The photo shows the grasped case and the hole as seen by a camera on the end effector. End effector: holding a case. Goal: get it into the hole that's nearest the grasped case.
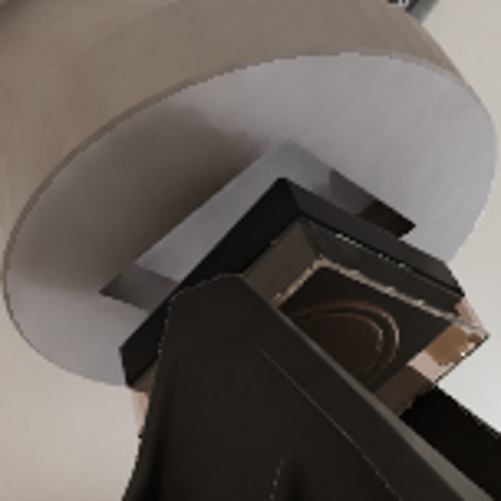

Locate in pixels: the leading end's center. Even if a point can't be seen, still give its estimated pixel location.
(287, 305)
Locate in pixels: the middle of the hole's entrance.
(267, 259)
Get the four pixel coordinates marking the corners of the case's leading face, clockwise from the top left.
(279, 171), (446, 261), (293, 400), (115, 347)
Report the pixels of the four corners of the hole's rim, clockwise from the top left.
(96, 292), (285, 136), (418, 226), (254, 346)
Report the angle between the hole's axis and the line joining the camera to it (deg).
57.0°
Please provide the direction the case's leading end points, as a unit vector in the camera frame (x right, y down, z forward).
[-0.30, -0.55, 0.78]
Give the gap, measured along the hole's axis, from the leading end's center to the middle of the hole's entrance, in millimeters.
11.2 mm
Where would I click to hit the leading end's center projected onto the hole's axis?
(288, 310)
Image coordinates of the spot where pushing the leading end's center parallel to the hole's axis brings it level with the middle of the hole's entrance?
(266, 254)
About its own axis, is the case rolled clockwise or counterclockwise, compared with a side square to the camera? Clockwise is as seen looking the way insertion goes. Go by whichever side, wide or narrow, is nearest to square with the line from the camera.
counterclockwise
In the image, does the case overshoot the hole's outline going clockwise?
No.
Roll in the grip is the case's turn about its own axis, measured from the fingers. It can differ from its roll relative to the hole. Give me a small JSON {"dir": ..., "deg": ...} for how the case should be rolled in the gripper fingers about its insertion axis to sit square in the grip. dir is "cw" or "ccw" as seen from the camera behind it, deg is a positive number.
{"dir": "cw", "deg": 6.3}
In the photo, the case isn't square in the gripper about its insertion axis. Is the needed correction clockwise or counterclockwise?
Clockwise
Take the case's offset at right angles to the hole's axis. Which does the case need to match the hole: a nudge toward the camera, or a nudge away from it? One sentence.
It needs a nudge away from the camera.
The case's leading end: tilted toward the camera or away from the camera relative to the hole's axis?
away
